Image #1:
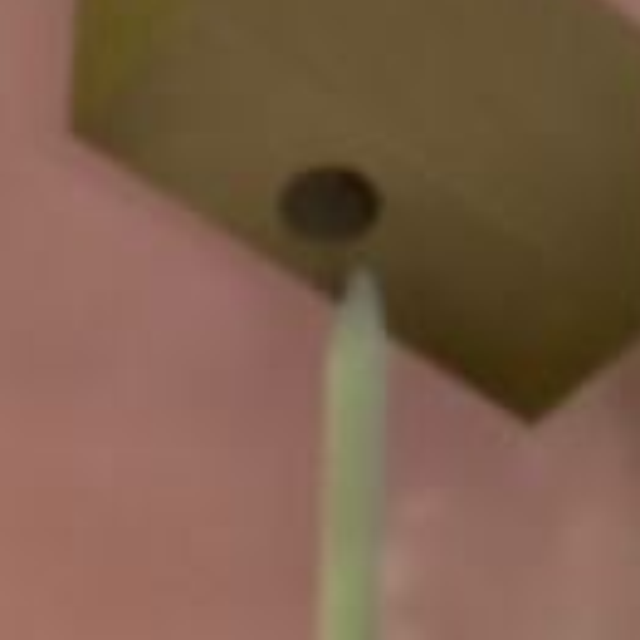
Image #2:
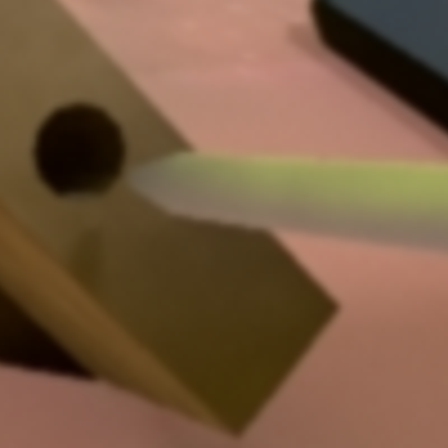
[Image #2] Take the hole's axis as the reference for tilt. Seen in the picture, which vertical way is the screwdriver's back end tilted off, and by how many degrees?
Down, 2°
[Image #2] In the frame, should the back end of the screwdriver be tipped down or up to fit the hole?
up
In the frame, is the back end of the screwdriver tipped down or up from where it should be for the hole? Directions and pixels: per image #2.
down
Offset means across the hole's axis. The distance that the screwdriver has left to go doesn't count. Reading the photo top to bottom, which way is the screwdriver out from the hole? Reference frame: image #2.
Toward the bottom
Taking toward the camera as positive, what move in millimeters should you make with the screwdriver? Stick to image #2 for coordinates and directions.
2.4 mm
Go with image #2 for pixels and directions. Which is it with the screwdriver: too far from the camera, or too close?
Too far from the camera, 2.4 mm.
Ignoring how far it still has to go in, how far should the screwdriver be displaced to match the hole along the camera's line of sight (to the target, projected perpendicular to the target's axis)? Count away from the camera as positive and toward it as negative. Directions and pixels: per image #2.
-2.4 mm
